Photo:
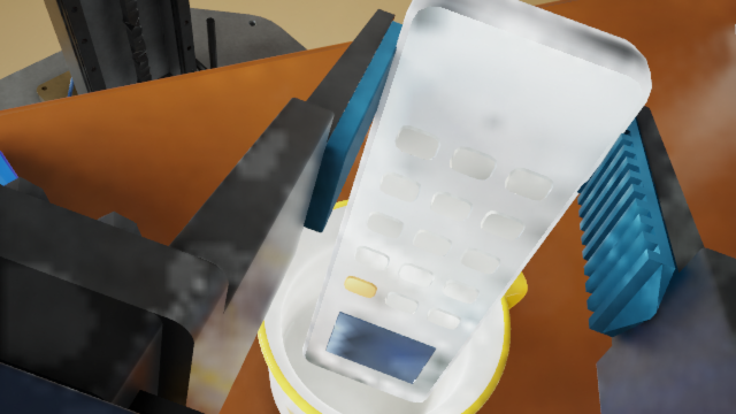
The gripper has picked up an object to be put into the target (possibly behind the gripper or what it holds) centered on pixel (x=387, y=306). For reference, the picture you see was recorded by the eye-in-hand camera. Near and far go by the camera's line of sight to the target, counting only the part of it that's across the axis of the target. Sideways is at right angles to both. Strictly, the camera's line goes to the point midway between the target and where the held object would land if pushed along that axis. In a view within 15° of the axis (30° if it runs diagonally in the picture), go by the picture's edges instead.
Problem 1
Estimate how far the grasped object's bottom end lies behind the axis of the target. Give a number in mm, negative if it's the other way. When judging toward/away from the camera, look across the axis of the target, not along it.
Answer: -32.7
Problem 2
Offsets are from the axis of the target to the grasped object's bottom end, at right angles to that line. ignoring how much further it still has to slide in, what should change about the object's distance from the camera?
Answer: make it farther
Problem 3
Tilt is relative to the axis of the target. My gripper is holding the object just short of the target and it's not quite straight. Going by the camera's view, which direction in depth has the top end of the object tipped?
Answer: Away from the camera
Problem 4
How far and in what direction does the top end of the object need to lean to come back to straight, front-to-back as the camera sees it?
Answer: 10° toward the camera
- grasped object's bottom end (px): (364,369)
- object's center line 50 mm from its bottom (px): (404,291)
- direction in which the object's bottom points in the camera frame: [-0.22, 0.64, 0.73]
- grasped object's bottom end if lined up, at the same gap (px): (396,288)
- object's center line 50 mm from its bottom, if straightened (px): (394,317)
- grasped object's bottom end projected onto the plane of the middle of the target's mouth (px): (357,382)
